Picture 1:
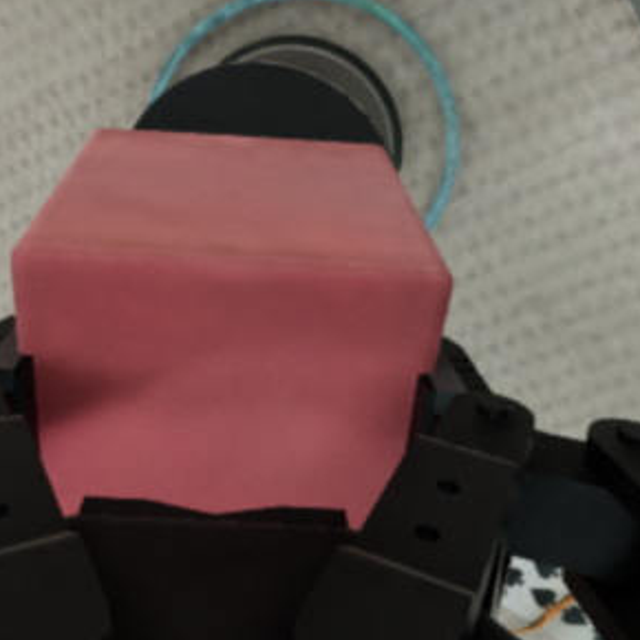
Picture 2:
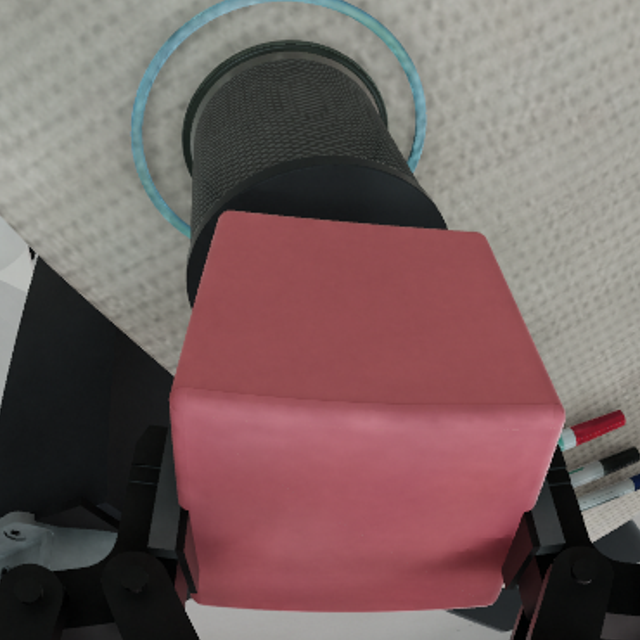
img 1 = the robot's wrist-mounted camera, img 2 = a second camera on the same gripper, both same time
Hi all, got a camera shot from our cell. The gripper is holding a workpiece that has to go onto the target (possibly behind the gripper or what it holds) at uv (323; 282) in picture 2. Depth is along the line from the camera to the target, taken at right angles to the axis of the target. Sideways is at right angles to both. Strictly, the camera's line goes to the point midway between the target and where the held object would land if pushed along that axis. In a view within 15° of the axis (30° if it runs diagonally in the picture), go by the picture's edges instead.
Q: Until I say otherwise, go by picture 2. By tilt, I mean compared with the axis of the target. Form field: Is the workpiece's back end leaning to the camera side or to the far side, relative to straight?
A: The back end leans 8° to the camera side.

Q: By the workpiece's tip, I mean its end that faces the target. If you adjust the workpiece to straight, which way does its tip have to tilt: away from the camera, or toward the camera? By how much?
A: Toward the camera, 8 degrees

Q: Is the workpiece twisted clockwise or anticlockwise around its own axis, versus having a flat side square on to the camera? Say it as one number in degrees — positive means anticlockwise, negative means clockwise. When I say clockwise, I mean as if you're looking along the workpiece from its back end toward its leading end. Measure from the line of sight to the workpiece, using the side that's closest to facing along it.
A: -9

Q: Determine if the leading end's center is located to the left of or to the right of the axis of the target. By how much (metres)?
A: right, 0.0023 m

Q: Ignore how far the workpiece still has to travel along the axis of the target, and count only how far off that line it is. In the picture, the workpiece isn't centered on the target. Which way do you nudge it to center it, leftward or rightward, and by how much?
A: Leftward, 2.3 mm

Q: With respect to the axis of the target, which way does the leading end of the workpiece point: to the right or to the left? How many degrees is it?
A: right, 8 deg

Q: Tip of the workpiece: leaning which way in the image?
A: Right

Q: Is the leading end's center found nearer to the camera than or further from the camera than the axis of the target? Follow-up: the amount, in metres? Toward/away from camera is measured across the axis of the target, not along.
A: nearer, 0.0056 m

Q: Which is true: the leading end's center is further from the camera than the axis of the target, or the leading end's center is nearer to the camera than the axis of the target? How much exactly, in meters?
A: nearer, 0.0056 m

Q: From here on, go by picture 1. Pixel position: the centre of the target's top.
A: (252, 210)

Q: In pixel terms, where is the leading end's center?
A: (228, 263)

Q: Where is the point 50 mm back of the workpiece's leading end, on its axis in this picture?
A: (221, 378)

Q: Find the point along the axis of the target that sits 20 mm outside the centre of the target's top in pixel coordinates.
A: (239, 231)

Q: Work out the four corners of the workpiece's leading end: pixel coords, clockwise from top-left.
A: (95, 118), (386, 144), (344, 388), (92, 368)

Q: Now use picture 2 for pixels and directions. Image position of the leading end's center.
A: (346, 332)

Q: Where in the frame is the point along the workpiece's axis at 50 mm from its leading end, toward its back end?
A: (356, 472)

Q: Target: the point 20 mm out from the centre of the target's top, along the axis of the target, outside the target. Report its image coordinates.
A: (335, 326)

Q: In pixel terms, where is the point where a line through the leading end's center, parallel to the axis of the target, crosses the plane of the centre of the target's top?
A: (326, 267)

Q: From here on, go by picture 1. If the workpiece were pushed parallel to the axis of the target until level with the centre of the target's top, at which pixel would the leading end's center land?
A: (248, 229)
